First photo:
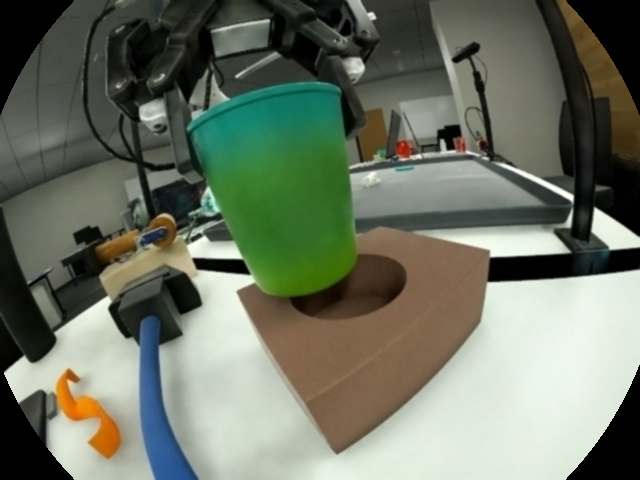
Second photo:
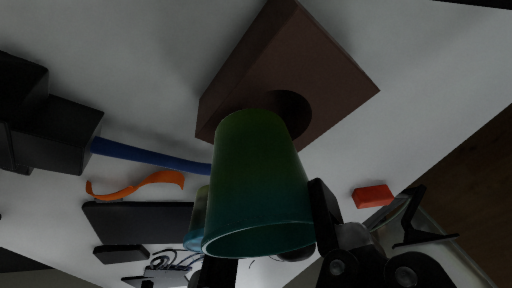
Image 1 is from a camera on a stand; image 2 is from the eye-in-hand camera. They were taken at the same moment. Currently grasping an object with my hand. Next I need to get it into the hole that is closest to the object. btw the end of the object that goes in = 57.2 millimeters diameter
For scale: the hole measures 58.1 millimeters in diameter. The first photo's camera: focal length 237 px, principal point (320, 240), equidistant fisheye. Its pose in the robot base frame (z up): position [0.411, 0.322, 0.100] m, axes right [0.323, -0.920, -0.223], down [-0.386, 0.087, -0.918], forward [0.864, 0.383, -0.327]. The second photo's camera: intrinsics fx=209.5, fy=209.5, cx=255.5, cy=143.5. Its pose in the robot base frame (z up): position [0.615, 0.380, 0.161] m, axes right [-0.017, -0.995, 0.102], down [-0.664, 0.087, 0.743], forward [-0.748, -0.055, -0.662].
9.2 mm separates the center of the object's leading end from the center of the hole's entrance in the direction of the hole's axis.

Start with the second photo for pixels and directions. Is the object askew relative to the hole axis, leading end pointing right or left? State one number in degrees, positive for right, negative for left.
-1
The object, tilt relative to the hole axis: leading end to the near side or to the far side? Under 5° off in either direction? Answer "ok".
ok
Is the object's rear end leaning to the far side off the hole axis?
yes
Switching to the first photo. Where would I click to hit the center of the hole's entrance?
(346, 280)
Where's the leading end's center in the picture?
(305, 266)
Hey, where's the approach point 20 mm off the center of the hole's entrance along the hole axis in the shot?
(339, 242)
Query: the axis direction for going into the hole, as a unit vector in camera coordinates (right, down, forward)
[0.22, 0.92, 0.33]
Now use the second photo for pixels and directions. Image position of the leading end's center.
(250, 133)
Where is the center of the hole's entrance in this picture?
(274, 121)
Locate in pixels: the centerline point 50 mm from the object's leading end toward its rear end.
(260, 195)
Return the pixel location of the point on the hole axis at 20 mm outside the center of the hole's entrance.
(279, 140)
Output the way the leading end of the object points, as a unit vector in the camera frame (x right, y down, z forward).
[-0.13, -0.78, 0.61]
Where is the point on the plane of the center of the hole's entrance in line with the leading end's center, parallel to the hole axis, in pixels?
(249, 124)
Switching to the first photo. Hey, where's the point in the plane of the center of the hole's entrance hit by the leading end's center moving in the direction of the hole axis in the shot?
(310, 282)
